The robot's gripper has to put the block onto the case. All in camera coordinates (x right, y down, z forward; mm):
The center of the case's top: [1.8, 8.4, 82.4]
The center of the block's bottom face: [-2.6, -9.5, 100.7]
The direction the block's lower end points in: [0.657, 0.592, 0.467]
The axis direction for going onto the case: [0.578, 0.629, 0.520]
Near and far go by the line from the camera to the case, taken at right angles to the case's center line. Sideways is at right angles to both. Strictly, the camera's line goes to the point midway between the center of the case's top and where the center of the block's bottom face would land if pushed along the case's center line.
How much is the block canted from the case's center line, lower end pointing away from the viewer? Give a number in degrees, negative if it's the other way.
-3

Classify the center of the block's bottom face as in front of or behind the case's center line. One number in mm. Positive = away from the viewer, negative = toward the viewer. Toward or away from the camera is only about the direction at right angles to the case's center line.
24.0

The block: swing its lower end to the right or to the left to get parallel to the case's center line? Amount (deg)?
5 degrees left
